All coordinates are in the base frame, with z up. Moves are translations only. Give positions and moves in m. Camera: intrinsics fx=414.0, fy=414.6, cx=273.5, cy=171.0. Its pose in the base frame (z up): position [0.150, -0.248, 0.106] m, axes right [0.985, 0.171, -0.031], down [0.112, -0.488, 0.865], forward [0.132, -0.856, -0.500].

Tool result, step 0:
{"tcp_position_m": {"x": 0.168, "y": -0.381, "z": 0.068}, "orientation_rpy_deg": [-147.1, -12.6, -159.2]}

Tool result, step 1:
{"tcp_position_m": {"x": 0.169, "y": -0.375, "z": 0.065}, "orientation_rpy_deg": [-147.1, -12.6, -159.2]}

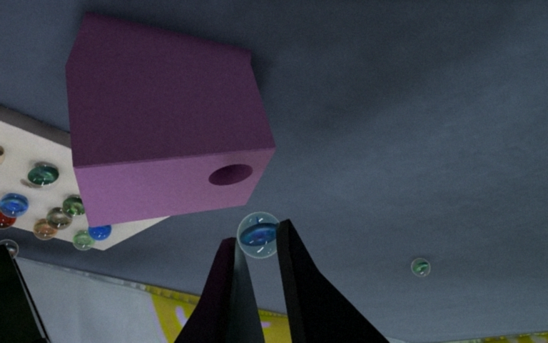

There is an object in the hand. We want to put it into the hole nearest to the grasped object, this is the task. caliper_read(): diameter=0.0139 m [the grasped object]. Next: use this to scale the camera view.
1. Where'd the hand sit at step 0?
{"x": 0.168, "y": -0.381, "z": 0.068}

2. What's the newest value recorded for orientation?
[-147.1, -12.6, -159.2]

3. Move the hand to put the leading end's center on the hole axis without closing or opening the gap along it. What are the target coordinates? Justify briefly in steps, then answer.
Now at {"x": 0.169, "y": -0.375, "z": 0.065}
Move by {"x": -0.005, "y": 0.002, "z": 0.002}
x: 0.169 - 0.005 = 0.164
y: -0.375 + 0.002 = -0.373
z: 0.065 + 0.002 = 0.067
Answer: {"x": 0.164, "y": -0.373, "z": 0.067}
